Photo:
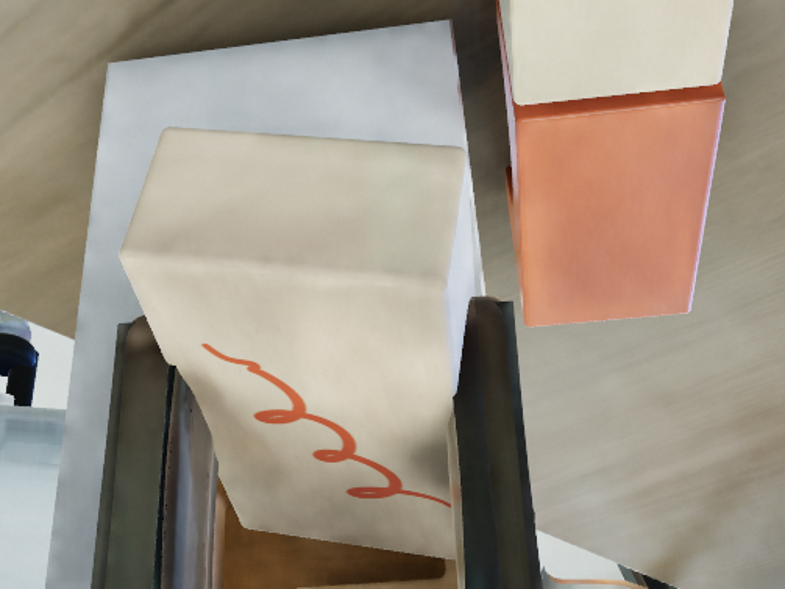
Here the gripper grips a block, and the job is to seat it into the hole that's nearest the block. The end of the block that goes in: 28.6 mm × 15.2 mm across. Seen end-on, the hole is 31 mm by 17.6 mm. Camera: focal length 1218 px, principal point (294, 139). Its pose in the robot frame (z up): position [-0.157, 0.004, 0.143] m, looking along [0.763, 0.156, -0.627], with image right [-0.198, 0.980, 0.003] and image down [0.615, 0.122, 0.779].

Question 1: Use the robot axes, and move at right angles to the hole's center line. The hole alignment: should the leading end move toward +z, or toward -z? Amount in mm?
+z, 2.0 mm
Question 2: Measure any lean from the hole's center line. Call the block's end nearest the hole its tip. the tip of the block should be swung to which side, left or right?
right
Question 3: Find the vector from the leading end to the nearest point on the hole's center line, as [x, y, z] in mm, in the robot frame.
[2.3, -5.9, 2.0]
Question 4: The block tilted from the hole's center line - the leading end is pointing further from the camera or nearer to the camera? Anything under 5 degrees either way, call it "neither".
neither
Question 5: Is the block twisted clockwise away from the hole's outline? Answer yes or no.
Yes
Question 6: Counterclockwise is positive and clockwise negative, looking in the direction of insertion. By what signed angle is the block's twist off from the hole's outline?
-12.1°
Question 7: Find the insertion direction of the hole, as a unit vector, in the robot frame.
[0.93, 0.37, 0.00]
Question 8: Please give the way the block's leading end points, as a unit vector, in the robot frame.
[0.94, 0.34, 0.02]
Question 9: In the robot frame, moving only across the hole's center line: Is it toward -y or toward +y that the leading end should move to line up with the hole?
-y
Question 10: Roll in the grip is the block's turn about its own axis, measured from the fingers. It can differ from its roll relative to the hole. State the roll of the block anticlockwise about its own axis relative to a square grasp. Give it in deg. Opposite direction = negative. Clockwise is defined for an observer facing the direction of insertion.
-10.9
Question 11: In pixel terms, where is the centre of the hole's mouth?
(317, 516)
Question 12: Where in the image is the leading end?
(363, 487)
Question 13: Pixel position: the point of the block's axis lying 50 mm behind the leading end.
(308, 264)
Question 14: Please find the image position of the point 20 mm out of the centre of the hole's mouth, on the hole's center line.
(288, 449)
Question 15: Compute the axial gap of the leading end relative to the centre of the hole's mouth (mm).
2.9 mm
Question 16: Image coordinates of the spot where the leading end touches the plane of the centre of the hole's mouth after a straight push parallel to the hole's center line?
(366, 496)
